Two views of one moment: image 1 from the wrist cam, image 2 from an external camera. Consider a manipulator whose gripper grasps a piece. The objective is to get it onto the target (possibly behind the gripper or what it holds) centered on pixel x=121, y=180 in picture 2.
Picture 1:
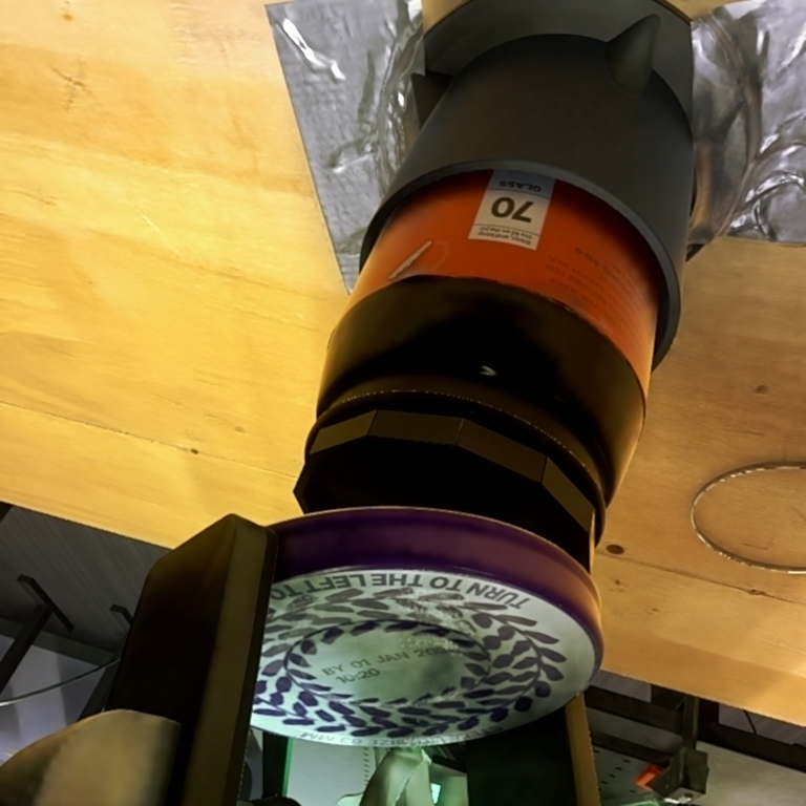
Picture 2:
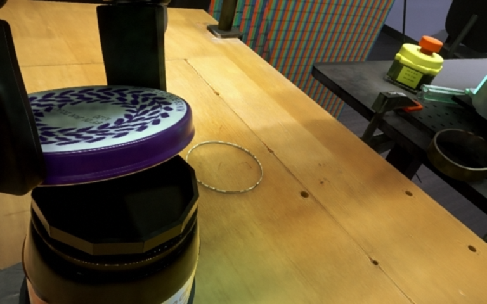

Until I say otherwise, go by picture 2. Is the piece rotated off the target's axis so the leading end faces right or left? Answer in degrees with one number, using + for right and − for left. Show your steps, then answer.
Leading end at (88, 135)
10 mm back along its center line: (83, 105)
If it were straight, that would be at (88, 108)
The difference has a component of 4.8 px left
At about 3.57 px/mm, that's 4.8 / 3.57 = 1.3 mm
Its back end leans asin(1.3 / 10) = 7° that way, so its leading end points right
Final answer: 7

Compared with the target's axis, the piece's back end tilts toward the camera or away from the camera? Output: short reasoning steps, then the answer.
Leading end at (88, 135)
10 mm back along its center line: (83, 105)
If it were straight, that would be at (88, 108)
The difference has a component of 4.8 px away from the camera
At about 1.76 px/mm, that's 4.8 / 1.76 = 2.7 mm
Its back end leans asin(2.7 / 10) = 16° that way, so its leading end points toward the camera
Final answer: away

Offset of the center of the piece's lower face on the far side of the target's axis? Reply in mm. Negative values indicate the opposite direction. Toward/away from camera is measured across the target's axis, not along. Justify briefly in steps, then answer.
Picture 2: leading end at (88, 135), target at (121, 180)
Picture 1: leading end at (387, 625), target at (437, 535)
Let g be the gap along the axis, d the offset away from picture 2's camera, and s the offset to the right in picture 2
s ≈ -10.9 mm
In picture 2 it looks 14.2 mm out along the axis: 0.73 g + 0.68 d + 0.03 s = 14.2
In picture 1 it looks -3.4 mm across the axis (right is positive): 0.98 d - 0.17 s = -3.4
Solving: g = 24.9 mm, d = -5.4 mm
Final answer: -5.4
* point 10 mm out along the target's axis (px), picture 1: (423, 580)
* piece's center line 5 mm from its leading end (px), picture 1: (387, 655)
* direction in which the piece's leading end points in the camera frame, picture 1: [-0.01, -0.73, 0.68]
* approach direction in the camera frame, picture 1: [0.28, -0.74, 0.61]
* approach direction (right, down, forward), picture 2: [-0.23, 0.78, 0.58]
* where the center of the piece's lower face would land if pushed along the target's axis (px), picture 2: (89, 191)
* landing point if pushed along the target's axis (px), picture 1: (428, 499)
